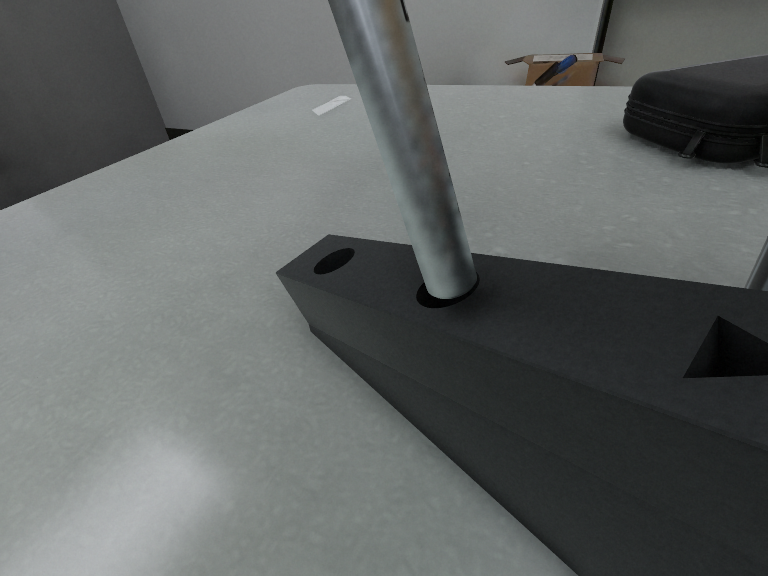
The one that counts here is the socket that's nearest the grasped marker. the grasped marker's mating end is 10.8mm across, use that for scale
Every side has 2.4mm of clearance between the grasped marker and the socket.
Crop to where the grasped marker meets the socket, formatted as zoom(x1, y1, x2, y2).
zoom(320, 40, 650, 370)
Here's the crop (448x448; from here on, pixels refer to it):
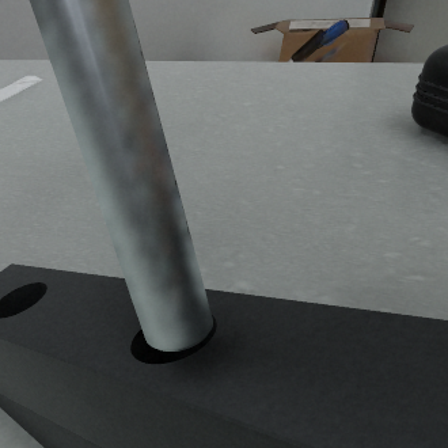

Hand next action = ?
Tilt the grasped marker's back end 4° left, pivoting on its leading end. Shift the grasped marker 8.5 mm away from the camera. Then slide it straight in.

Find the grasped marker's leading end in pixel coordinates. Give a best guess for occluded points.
(180, 334)

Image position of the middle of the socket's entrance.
(172, 335)

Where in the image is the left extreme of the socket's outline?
(130, 351)

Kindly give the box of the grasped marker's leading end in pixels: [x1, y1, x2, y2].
[147, 314, 214, 355]

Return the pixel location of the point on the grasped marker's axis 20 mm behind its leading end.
(144, 217)

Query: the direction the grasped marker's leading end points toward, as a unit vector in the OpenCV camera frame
[0.33, 0.81, 0.49]

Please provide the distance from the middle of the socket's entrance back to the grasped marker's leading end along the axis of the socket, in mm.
4.9

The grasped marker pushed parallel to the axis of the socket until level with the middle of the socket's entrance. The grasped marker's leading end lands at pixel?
(189, 358)
